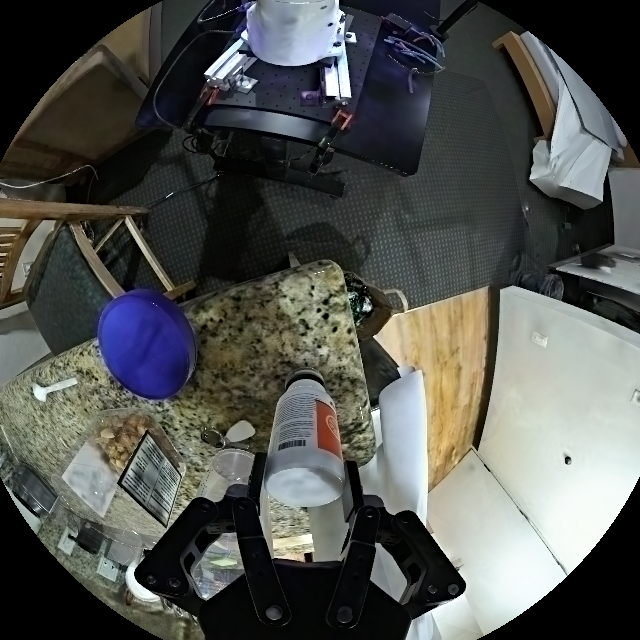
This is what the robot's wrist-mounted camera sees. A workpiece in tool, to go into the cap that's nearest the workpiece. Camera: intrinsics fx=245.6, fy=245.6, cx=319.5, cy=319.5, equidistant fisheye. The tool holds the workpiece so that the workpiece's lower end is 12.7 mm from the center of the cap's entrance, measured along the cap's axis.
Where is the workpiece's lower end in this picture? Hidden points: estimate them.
(306, 395)

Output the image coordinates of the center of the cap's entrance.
(305, 390)

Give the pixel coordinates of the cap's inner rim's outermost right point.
(324, 388)

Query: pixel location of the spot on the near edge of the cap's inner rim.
(303, 374)

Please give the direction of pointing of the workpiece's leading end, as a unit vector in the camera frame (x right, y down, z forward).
[-0.03, -0.30, 0.95]

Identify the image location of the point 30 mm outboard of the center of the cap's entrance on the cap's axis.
(308, 409)

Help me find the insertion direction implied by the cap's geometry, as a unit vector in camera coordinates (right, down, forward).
[-0.14, -0.31, 0.94]

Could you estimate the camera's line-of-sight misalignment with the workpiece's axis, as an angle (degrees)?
35

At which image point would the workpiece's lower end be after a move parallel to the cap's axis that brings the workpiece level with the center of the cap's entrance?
(305, 388)

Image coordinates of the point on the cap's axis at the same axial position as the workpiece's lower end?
(306, 398)

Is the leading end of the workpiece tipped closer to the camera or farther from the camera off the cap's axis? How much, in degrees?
1° farther

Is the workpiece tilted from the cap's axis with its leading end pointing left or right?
Right

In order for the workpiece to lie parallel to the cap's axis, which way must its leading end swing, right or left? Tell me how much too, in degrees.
6° left

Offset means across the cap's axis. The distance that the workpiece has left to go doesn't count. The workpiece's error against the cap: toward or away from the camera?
Toward

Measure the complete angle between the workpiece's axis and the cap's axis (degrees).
6
